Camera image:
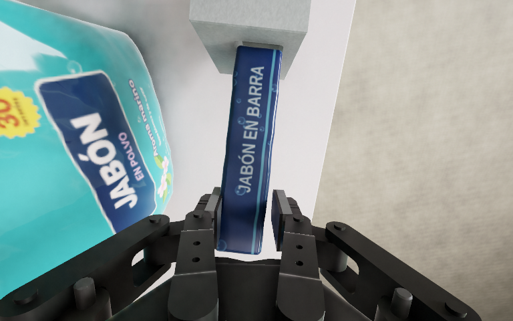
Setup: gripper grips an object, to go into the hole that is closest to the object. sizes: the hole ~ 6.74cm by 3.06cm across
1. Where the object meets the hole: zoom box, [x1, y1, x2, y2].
[120, 11, 430, 321]
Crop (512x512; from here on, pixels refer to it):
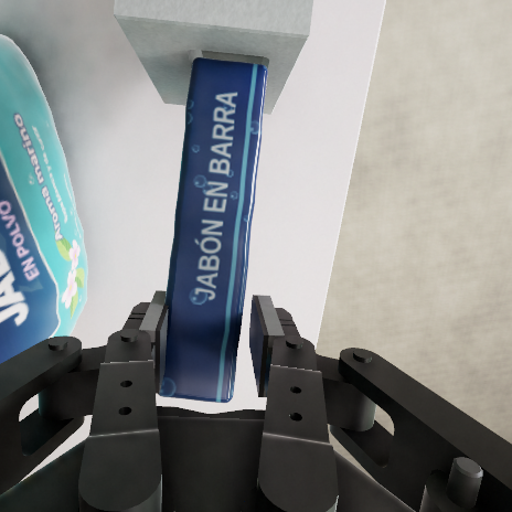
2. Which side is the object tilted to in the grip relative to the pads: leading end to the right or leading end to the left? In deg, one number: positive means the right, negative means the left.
4
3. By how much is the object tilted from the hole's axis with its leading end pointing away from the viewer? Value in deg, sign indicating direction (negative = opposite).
6
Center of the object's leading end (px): (228, 92)
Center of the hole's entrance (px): (228, 82)
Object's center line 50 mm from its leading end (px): (215, 207)
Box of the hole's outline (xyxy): [186, 48, 271, 105]
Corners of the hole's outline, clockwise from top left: (186, 48), (271, 57), (256, 105), (198, 99)
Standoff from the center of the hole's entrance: 0.50 cm
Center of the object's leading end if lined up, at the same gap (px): (227, 94)
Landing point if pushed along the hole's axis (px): (229, 80)
